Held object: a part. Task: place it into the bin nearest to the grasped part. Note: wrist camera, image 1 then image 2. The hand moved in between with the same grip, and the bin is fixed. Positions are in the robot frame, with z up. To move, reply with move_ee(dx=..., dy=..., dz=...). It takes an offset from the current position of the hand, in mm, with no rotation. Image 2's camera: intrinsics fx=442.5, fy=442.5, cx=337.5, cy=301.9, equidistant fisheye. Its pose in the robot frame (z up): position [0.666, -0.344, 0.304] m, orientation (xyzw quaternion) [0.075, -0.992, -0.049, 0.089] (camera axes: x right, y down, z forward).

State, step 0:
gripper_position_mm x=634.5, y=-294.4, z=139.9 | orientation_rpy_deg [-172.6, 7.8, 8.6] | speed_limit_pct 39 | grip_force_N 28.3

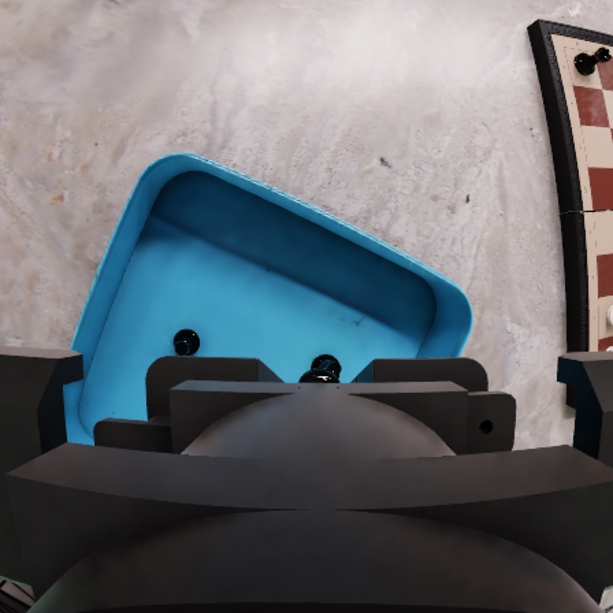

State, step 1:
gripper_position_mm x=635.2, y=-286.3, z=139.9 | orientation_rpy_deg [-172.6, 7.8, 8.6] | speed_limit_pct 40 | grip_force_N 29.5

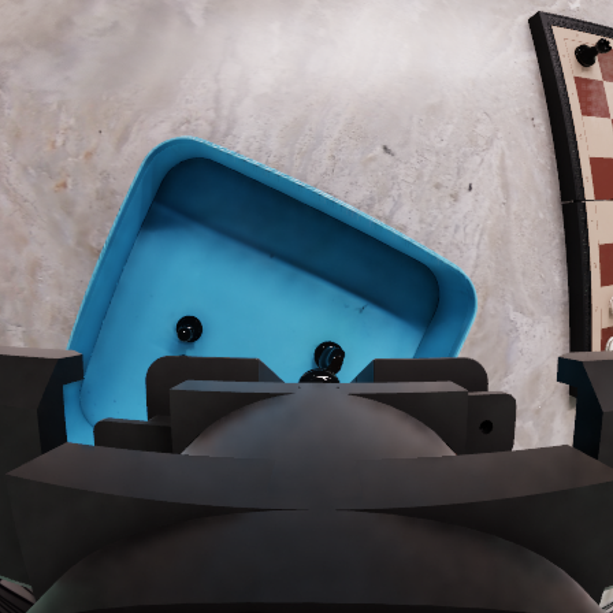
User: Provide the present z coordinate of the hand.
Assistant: 139.9 mm
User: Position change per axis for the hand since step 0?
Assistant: x=0.7, y=8.1, z=0.0
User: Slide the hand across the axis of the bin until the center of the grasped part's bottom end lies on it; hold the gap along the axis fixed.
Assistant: move_ee(dx=29.9, dy=2.8, dz=0.0)
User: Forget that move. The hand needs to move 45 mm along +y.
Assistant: move_ee(dx=0.0, dy=45.0, dz=0.0)
